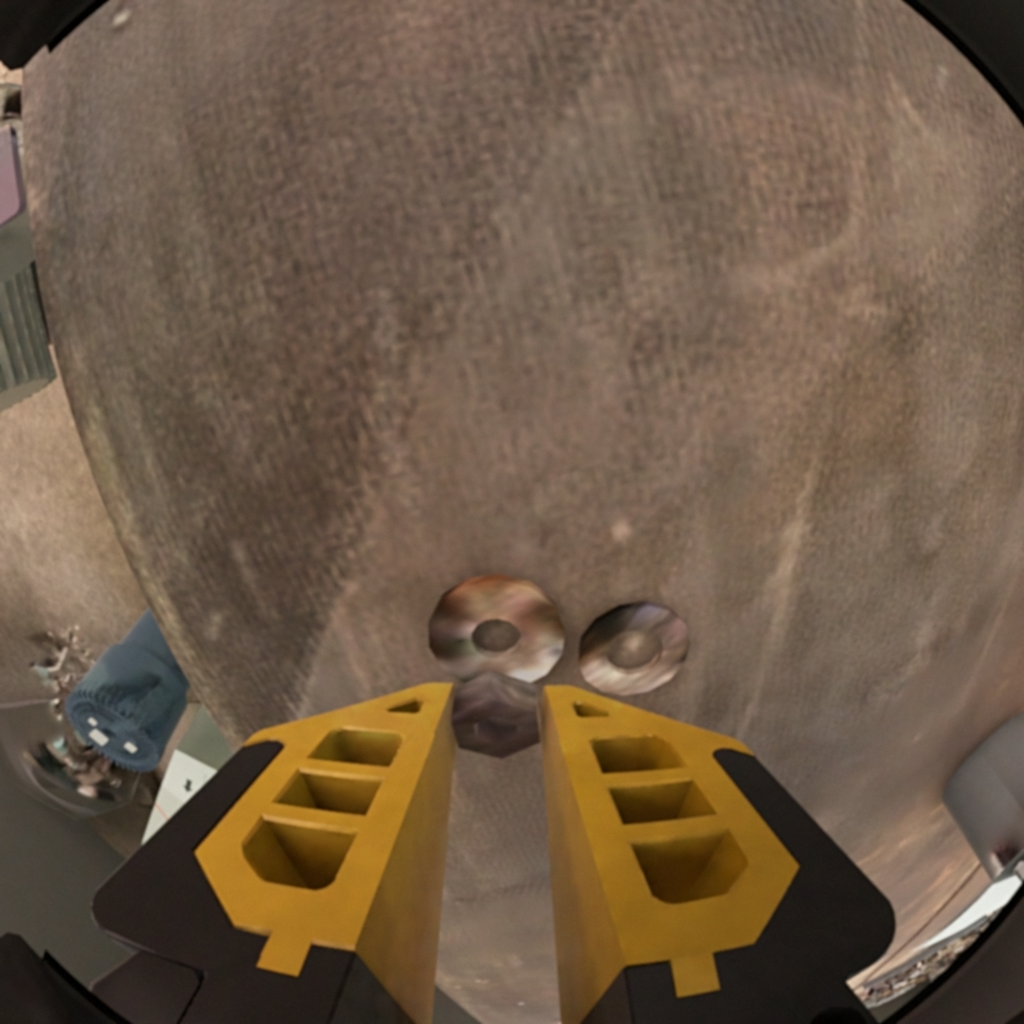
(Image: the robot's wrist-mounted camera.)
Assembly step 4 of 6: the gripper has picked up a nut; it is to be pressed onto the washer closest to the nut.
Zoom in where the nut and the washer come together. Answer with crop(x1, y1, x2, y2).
crop(360, 570, 590, 800)
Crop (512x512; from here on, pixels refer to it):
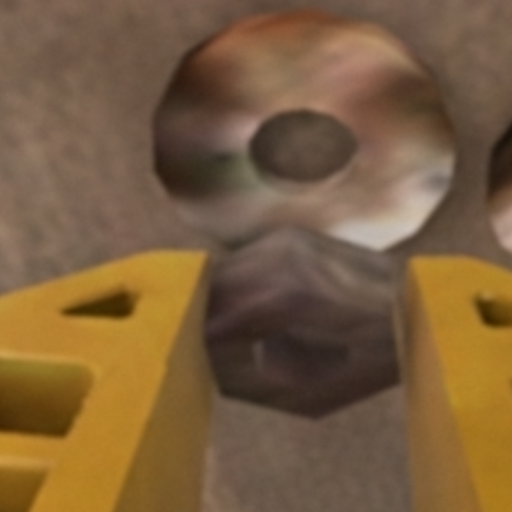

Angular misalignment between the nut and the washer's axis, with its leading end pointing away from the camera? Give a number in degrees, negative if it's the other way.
-5

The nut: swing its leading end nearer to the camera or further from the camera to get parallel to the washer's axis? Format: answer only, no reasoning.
further

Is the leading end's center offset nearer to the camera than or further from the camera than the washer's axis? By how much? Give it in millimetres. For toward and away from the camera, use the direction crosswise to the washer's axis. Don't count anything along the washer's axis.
0 mm

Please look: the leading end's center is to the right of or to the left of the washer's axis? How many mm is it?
0 mm

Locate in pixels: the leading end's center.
(304,295)

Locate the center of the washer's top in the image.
(303,154)

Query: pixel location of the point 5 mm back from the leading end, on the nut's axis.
(303,341)

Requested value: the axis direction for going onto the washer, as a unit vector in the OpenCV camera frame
[-0.03, -0.39, 0.92]

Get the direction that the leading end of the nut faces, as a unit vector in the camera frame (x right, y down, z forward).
[0.00, -0.47, 0.88]

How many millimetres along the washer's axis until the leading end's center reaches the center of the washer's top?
20 mm

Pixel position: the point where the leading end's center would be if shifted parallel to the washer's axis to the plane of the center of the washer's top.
(304,157)

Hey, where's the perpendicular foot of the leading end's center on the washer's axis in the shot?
(303,292)

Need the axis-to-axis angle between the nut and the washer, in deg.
5°
